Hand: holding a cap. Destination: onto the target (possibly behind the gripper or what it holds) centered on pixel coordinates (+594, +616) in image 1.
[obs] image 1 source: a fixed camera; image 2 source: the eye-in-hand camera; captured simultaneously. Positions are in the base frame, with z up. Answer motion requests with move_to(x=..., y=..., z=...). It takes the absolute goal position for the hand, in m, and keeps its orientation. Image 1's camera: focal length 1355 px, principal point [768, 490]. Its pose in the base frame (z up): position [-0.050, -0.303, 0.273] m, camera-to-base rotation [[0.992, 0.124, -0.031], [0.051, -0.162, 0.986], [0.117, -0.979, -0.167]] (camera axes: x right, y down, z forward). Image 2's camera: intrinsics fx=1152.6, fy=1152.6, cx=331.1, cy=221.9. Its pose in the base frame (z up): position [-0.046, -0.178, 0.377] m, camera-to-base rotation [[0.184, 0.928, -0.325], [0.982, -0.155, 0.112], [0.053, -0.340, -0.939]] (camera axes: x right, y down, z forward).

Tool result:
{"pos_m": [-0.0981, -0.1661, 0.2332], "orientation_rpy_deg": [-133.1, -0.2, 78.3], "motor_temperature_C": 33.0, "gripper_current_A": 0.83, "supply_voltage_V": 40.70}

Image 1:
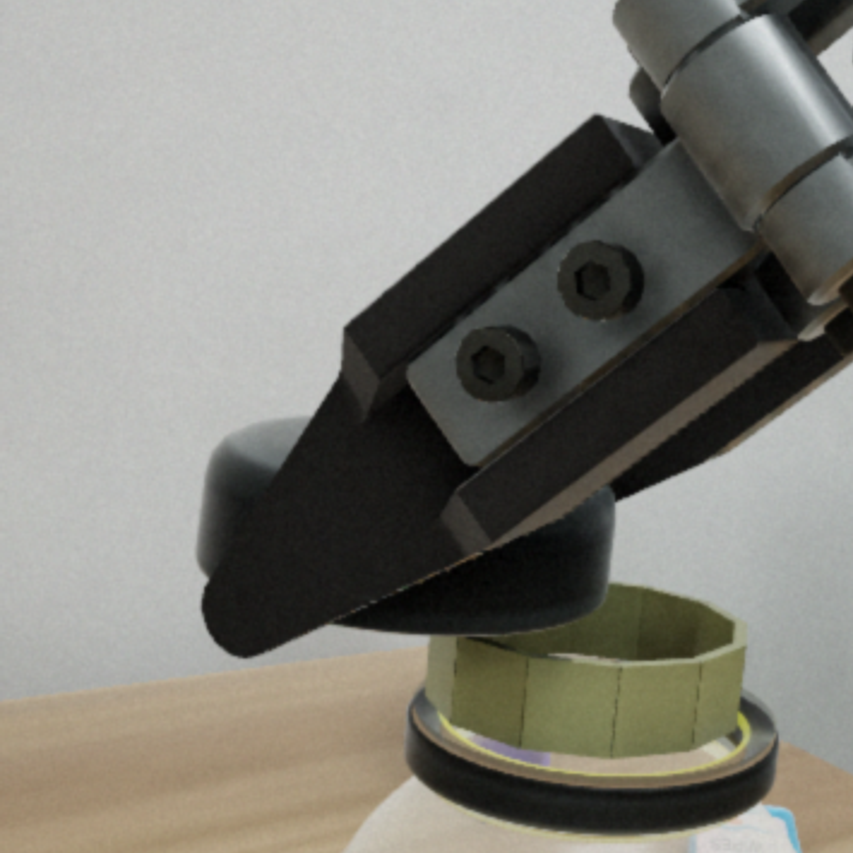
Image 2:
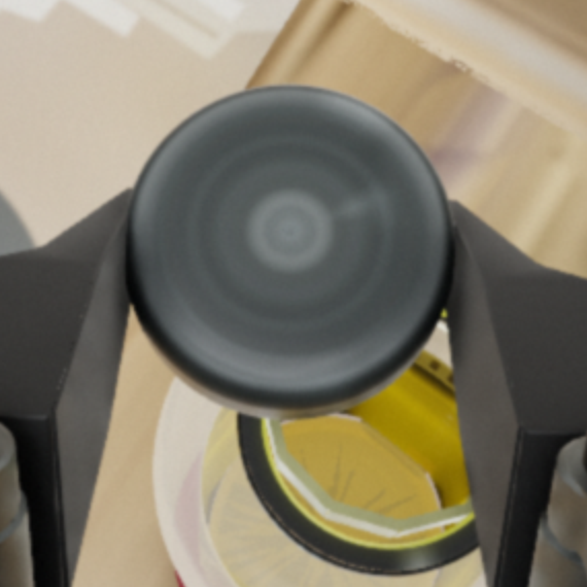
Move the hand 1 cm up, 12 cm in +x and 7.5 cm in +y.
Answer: move_to(x=0.0219, y=-0.0911, z=0.2432)
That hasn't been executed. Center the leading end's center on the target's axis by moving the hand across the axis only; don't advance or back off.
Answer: move_to(x=-0.0802, y=-0.1547, z=0.2332)
